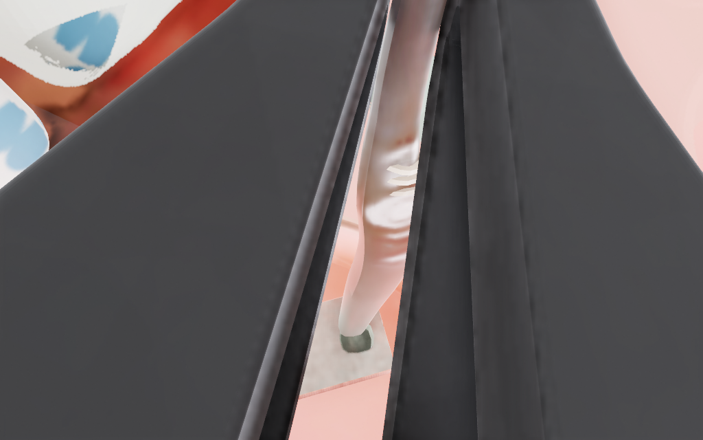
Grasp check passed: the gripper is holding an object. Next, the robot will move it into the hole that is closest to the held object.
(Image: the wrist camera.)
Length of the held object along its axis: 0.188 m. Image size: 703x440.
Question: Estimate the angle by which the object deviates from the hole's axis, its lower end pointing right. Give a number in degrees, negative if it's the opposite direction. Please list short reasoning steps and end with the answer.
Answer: Lower end at [351, 325]
50 mm back along its center line: [365, 280]
If it were straight, that would be at [360, 294]
The difference has a component of 5.6 px right
At about 4.38 px/mm, that's 5.6 / 4.38 = 1.3 mm
Its rear end leans asin(1.3 / 50) = 1° that way, so its lower end points left
=> -1

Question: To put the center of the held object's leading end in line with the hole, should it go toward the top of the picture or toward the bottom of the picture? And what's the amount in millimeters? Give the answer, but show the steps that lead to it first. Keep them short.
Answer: Lower end at [351, 325], hole at [356, 337]
Gap along the axis ≈ 5.2 mm
Pushed straight in, it lands at [350, 327]
Its miss has a component of 10.0 px toward the top of the picture
Scale that way ≈ 3.27 px/mm
Offset = 10.0 / 3.27 = 3.1 mm
=> Down, 3.1 mm

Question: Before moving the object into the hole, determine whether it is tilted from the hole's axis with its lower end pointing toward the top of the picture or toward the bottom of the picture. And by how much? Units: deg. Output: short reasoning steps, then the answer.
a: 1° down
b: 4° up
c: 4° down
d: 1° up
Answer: Lower end at [351, 325]
50 mm back along its center line: [365, 280]
If it were straight, that would be at [360, 294]
The difference has a component of 14.8 px toward the top of the picture
At about 4.34 px/mm, that's 14.8 / 4.34 = 3.4 mm
Its rear end leans asin(3.4 / 50) = 4° that way, so its lower end points toward the bottom of the picture
=> c

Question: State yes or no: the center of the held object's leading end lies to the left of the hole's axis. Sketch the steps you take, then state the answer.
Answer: Lower end at [351, 325], hole at [356, 337]
Gap along the axis ≈ 5.2 mm
Pushed straight in, it lands at [350, 327]
Its miss has a component of 5.7 px left
Scale that way ≈ 3.24 px/mm
Offset = 5.7 / 3.24 = 1.8 mm
=> Yes

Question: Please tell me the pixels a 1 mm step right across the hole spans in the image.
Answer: 3.2

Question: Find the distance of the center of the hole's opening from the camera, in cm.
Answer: 20.1 cm

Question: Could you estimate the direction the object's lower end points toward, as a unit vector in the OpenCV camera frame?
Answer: [-0.07, 0.36, 0.93]

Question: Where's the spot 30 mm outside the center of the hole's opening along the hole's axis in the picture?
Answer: [362, 323]
